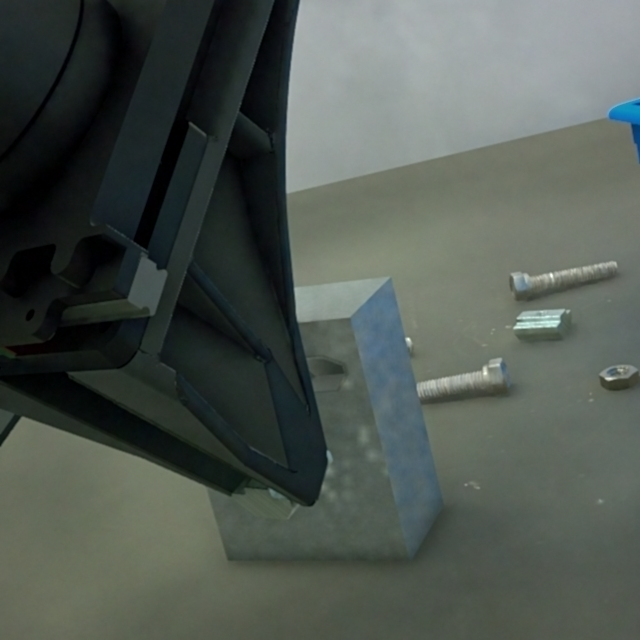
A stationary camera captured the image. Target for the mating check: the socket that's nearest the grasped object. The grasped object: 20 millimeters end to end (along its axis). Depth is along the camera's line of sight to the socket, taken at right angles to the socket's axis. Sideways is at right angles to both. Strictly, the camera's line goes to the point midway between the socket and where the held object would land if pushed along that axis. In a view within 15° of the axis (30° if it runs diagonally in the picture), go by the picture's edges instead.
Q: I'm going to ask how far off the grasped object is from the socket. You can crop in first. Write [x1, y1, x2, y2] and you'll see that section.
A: [240, 290, 510, 560]
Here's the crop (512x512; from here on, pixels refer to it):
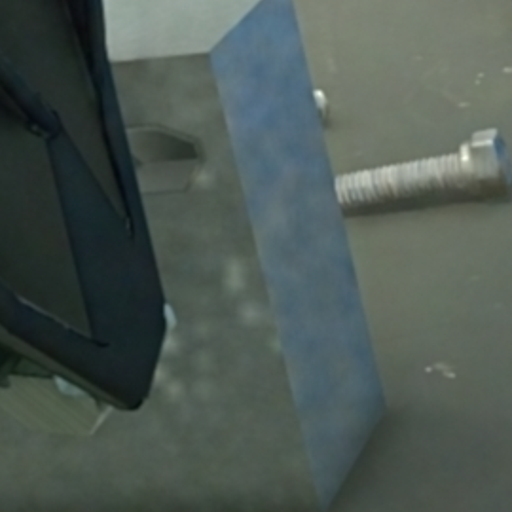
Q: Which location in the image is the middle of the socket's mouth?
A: [140, 160]
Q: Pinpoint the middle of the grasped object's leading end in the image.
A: [120, 313]
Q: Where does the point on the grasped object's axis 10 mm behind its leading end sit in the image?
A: [81, 359]
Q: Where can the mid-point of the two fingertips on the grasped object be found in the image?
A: [95, 287]
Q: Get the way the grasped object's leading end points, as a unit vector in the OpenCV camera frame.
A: [0.51, -0.53, 0.68]
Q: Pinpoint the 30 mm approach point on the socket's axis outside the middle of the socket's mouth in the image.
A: [56, 246]
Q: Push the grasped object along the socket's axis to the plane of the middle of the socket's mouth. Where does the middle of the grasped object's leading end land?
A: [215, 203]
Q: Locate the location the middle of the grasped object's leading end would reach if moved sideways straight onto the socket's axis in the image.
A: [38, 264]
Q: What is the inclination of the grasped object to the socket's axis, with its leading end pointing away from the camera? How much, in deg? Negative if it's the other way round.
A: -15.7
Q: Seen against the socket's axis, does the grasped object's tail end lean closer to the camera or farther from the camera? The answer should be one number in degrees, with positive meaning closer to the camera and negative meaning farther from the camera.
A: -15.7
